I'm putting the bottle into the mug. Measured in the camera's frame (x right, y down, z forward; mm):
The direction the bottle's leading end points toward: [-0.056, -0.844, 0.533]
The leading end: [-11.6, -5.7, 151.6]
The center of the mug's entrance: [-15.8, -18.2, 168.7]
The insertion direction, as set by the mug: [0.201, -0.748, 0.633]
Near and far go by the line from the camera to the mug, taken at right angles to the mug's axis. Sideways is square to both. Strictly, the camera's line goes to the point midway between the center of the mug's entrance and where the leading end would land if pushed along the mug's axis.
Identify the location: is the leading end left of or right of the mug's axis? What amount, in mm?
Right, 6.4 mm
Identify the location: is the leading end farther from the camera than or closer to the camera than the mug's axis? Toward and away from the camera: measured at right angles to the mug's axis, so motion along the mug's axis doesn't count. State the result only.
Closer
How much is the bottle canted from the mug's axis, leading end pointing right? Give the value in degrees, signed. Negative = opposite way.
-16
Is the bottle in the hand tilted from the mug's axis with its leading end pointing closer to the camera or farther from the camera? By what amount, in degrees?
Closer, 3°
